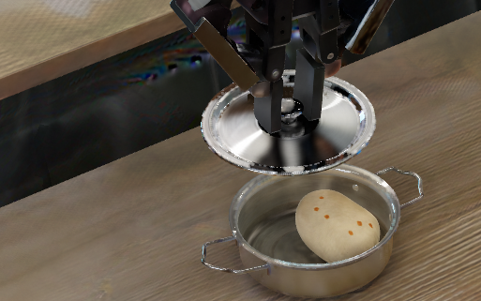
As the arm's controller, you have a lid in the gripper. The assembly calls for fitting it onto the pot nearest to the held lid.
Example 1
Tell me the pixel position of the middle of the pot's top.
(314, 212)
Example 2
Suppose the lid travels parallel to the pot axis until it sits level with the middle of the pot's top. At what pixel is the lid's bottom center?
(292, 202)
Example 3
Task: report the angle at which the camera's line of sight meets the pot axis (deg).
52
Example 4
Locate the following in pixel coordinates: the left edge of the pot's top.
(227, 215)
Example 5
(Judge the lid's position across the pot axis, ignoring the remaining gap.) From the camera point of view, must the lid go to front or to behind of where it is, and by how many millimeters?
To front, 9.8 mm
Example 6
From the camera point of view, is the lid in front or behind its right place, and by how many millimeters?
Behind, 9.8 mm
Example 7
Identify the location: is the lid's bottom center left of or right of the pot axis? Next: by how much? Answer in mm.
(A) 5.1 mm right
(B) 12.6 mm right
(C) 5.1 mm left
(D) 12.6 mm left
D
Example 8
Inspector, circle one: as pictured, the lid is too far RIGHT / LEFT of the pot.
Left
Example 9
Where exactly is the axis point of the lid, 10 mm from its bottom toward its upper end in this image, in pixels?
(288, 111)
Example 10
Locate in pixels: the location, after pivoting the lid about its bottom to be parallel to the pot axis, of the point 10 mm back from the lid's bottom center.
(287, 110)
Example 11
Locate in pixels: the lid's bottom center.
(288, 125)
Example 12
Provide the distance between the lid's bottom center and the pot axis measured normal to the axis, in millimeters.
16.0
